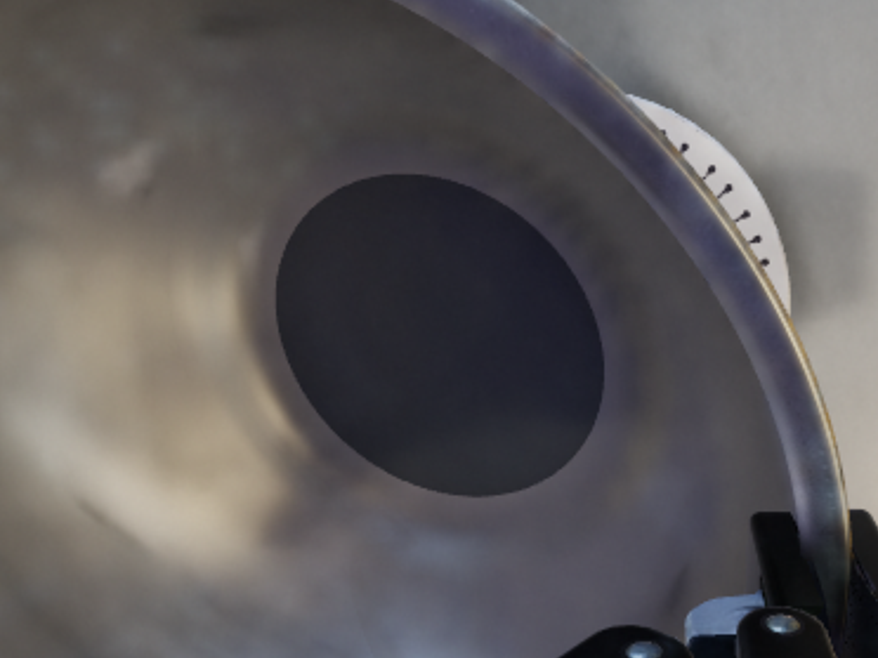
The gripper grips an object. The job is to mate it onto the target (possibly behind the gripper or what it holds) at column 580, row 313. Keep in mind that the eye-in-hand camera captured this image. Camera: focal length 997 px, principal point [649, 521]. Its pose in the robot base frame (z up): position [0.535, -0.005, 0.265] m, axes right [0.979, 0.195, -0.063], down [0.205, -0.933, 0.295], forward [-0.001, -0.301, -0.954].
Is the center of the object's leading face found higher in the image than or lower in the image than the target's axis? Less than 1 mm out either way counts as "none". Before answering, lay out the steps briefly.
Leading end at [438, 349], target at [580, 313]
Gap along the axis ≈ 22.4 mm
Pushed straight on, it lands at [462, 338]
Its miss has a component of 25.1 px toward the bottom of the picture
Scale that way ≈ 4.04 px/mm
Offset = 25.1 / 4.04 = 6.2 mm
=> lower
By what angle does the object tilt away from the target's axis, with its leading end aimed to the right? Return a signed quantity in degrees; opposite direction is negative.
+9
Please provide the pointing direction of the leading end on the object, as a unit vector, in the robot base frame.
[0.10, 0.33, -0.94]
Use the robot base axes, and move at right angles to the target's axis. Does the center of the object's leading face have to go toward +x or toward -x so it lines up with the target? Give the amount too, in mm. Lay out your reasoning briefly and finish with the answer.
Move to the right ≈ 30.2 mm, along [0.98, 0.20, 0.00]
Move toward the bottom of the picture ≈ -6.2 mm, along [0.20, -0.98, 0.00]
x: 30.2 × 0.98 + -6.2 × 0.2 = 28.4 mm
=> +x, 28.4 mm
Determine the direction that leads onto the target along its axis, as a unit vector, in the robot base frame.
[0.00, 0.00, -1.00]
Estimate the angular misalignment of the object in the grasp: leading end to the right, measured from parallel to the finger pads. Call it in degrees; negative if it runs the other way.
+14
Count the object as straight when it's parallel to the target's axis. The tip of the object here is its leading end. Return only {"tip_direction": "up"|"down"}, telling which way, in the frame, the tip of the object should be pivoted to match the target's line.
{"tip_direction": "down"}
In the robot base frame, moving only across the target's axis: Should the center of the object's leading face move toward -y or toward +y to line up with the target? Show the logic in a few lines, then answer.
Move to the right ≈ 30.2 mm, along [0.98, 0.20, 0.00]
Move toward the bottom of the picture ≈ -6.2 mm, along [0.20, -0.98, 0.00]
y: 30.2 × 0.2 + -6.2 × -0.98 = 12.1 mm
=> +y
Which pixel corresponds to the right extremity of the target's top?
[791, 315]
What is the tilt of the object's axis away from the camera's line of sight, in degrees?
35°
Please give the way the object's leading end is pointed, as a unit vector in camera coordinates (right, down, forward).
[0.22, -0.57, 0.79]
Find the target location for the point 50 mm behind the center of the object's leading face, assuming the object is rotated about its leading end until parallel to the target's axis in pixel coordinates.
[366, 385]
